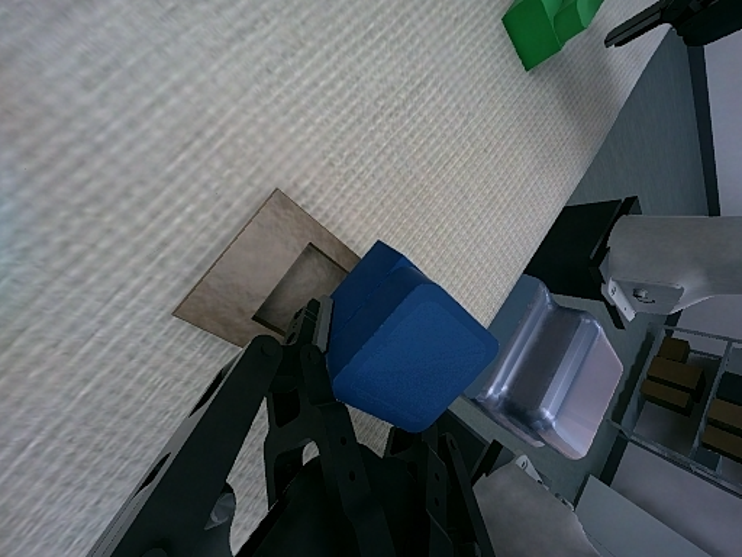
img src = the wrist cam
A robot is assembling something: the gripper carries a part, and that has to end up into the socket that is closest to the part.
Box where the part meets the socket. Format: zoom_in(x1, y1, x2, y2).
zoom_in(170, 140, 490, 460)
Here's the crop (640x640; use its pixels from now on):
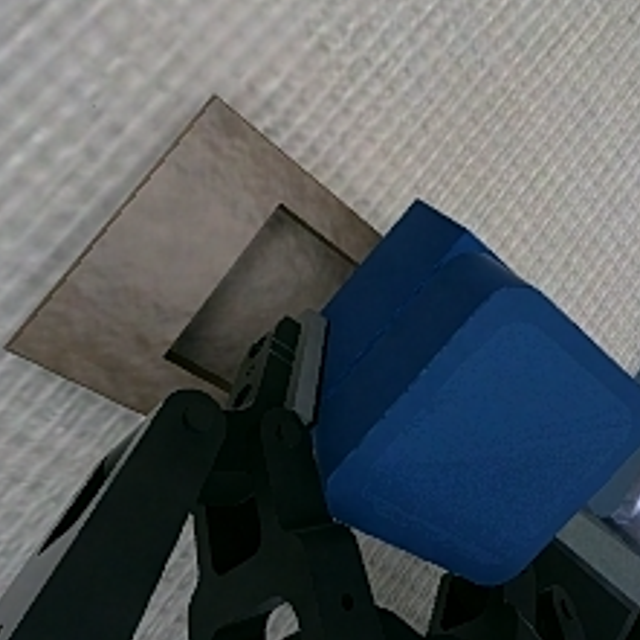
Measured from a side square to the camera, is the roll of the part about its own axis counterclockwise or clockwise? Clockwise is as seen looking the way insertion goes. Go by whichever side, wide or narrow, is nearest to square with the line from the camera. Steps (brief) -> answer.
Across its leading end, its midline runs from (359, 405) to (485, 259)
Square to the camera, that would run from (341, 390) to (499, 277)
So it's rolled about 16° counterclockwise
Final answer: counterclockwise
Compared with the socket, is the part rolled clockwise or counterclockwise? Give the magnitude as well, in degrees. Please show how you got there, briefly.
Across its leading end, its midline runs from (359, 405) to (485, 259)
Matched to the socket, that would run from (358, 404) to (486, 260)
So it's rolled about 0°
Final answer: 0°
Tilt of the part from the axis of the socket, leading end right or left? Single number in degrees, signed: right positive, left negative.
10
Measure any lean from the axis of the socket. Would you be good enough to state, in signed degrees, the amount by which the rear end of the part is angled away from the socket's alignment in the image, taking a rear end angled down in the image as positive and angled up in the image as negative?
+12°
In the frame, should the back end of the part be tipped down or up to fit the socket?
up
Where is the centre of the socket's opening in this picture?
(299, 327)
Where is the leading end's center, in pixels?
(421, 333)
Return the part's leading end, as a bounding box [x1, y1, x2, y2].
[281, 197, 543, 444]
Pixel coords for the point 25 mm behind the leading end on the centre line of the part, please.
(449, 373)
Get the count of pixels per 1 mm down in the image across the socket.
2.7
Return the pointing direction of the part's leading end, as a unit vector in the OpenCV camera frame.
[-0.28, -0.33, 0.90]
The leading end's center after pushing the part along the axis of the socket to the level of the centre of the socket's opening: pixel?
(377, 312)
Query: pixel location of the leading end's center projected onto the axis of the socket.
(328, 353)
